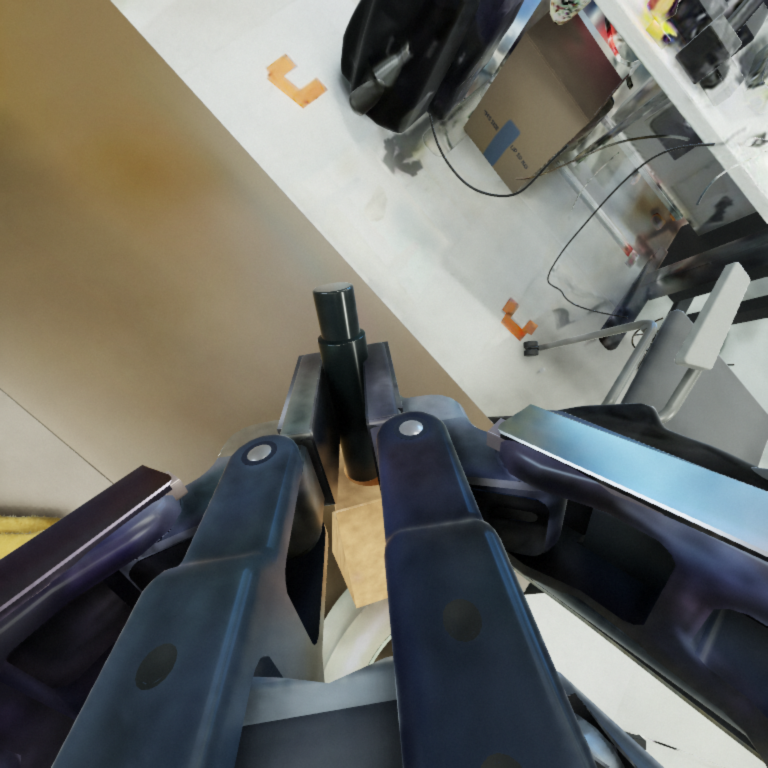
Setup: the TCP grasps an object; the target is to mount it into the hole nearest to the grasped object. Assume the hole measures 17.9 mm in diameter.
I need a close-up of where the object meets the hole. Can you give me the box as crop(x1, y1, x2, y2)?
crop(270, 330, 460, 520)
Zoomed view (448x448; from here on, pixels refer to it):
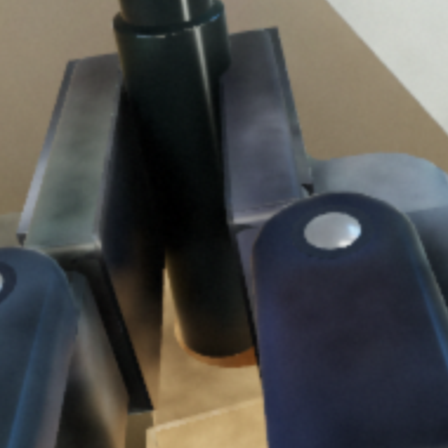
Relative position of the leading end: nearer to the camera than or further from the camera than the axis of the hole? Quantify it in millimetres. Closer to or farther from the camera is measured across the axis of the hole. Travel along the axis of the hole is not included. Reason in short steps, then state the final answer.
Leading end at (225, 325), hole at (240, 318)
Gap along the axis ≈ 0.9 mm
Pushed straight in, it lands at (225, 330)
Its miss has a component of 9.8 px nearer to the camera
Scale that way ≈ 5.13 px/mm
Offset = 9.8 / 5.13 = 1.9 mm
Answer: 1.9 mm nearer
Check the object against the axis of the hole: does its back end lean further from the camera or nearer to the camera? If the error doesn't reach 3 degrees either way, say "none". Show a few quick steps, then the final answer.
If it were straight, the object would be seen about 48° from end-on
It's seen about 47° from end-on
Its back end leans 48 - 47 = 1° nearer to the camera, so its leading end points further from the camera
Answer: none
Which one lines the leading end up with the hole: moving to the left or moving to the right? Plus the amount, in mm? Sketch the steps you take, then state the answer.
Leading end at (225, 325), hole at (240, 318)
Gap along the axis ≈ 0.9 mm
Pushed straight in, it lands at (225, 330)
Its miss has a component of 16.0 px to the left
Scale that way ≈ 7.46 px/mm
Offset = 16.0 / 7.46 = 2.1 mm
Answer: 2.1 mm right
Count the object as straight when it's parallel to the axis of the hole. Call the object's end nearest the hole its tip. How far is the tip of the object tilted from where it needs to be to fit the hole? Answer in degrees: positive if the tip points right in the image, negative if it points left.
+2°
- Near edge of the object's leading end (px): (229, 358)
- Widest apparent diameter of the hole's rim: 132 px
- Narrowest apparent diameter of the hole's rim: 91 px
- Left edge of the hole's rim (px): (174, 328)
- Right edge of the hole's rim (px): (305, 308)
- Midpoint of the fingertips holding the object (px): (189, 118)
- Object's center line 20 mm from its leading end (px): (202, 202)
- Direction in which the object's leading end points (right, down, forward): [0.11, 0.86, 0.49]
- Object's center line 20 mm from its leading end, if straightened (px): (207, 200)
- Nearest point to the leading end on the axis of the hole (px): (239, 313)
